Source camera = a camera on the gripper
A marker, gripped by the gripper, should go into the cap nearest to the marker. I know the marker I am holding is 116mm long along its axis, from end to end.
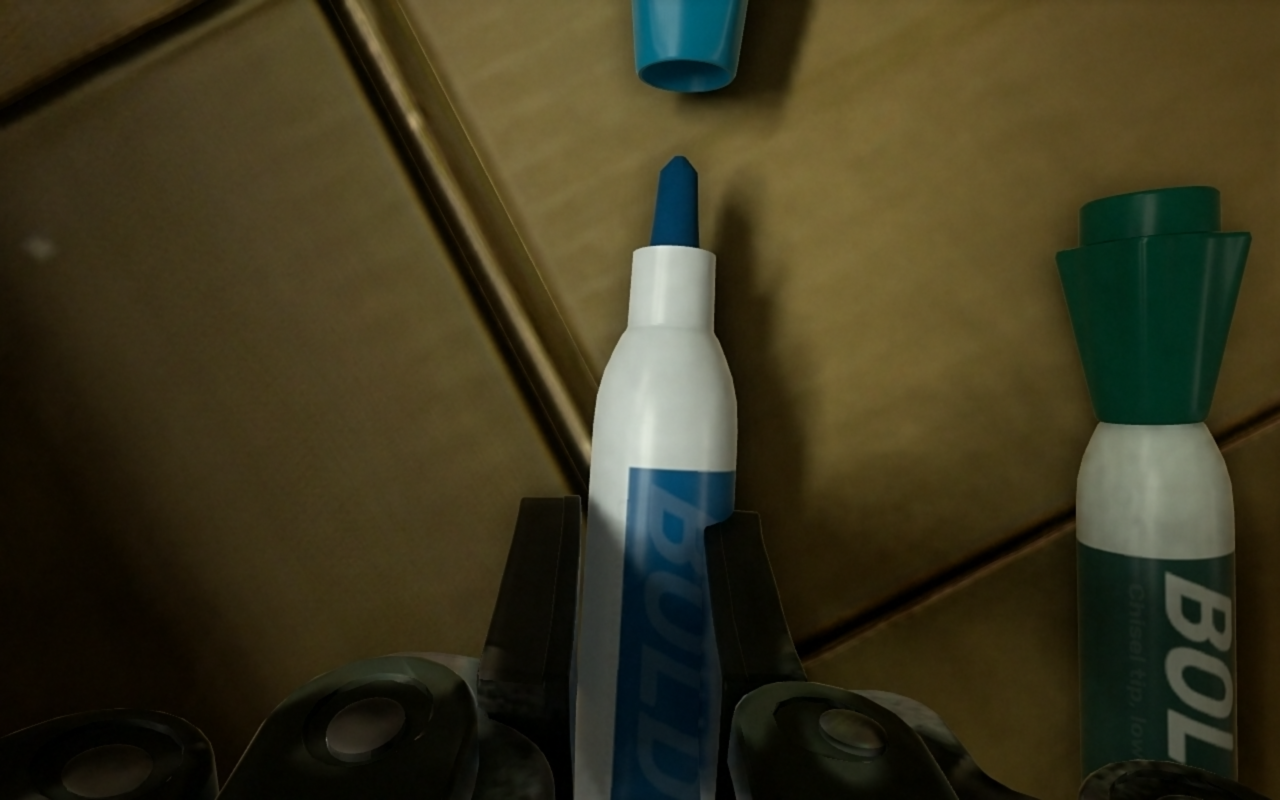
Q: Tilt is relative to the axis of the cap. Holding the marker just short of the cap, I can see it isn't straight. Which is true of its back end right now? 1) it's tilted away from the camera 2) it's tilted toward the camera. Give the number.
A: 2

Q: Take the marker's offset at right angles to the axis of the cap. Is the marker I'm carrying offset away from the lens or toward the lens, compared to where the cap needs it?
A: It's offset toward the lens.

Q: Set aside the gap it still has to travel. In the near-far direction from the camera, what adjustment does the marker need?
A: Move it farther from the camera.

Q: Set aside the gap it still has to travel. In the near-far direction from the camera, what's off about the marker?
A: It's too near the camera.
